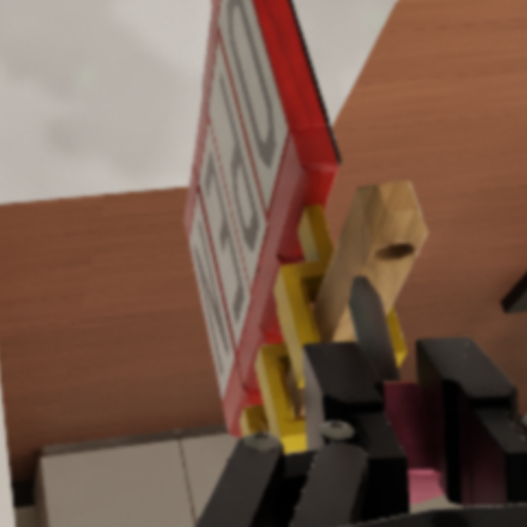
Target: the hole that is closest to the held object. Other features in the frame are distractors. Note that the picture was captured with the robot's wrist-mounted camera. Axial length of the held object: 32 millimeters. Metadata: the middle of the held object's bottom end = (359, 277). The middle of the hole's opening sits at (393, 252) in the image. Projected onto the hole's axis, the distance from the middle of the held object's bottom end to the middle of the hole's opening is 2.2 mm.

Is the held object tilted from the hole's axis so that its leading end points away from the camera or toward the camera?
Away

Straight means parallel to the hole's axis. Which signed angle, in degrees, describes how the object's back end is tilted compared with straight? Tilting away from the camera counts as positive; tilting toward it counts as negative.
-8°

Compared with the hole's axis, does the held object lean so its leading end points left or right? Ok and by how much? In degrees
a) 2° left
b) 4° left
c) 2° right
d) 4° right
d

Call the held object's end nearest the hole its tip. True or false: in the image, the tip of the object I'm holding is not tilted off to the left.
True

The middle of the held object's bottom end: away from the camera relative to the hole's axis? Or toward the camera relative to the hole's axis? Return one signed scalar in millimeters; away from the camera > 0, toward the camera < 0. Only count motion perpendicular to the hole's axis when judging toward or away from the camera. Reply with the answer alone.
1.3

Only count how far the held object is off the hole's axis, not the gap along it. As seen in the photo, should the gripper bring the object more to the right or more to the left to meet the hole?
It should bring it more to the right.

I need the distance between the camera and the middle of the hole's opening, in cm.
21.9 cm

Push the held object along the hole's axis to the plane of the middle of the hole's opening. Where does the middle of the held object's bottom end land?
(355, 264)

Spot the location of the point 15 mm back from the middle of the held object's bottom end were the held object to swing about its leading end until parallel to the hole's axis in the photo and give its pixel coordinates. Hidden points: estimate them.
(388, 373)
